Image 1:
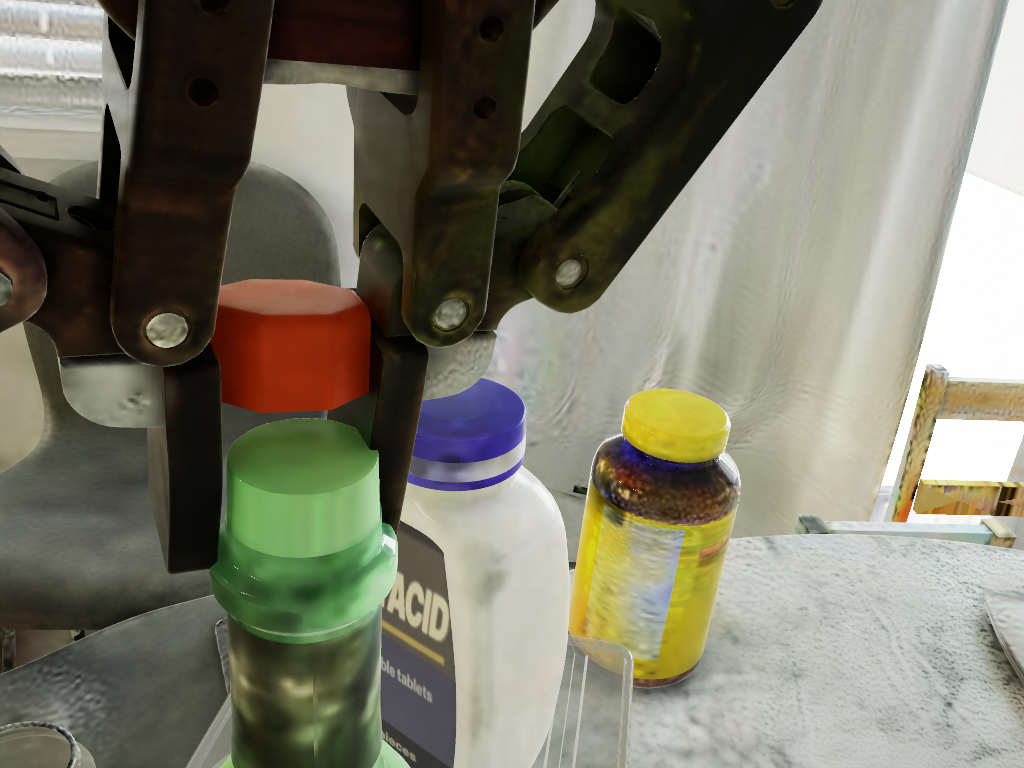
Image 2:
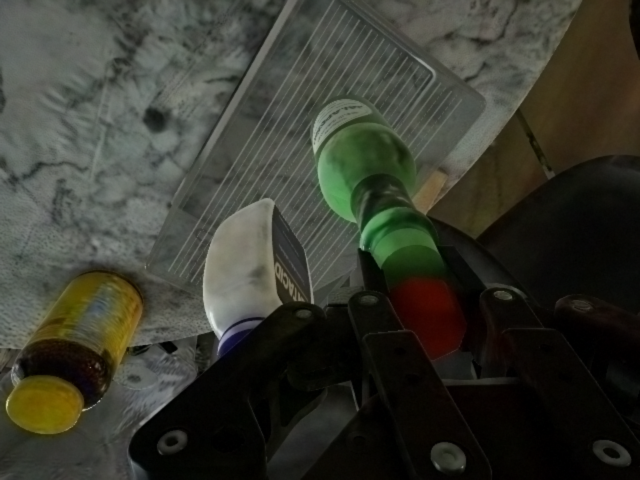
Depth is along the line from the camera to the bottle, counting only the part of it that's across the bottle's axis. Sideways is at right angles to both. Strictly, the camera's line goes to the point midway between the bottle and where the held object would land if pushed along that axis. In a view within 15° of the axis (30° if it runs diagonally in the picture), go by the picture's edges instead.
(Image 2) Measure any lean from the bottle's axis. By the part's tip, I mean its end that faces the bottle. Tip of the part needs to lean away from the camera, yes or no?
Yes

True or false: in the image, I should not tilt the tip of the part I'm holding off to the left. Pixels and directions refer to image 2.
False

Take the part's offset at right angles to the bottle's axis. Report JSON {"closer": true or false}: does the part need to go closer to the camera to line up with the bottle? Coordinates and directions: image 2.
{"closer": true}

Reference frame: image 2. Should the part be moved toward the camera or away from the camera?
toward the camera
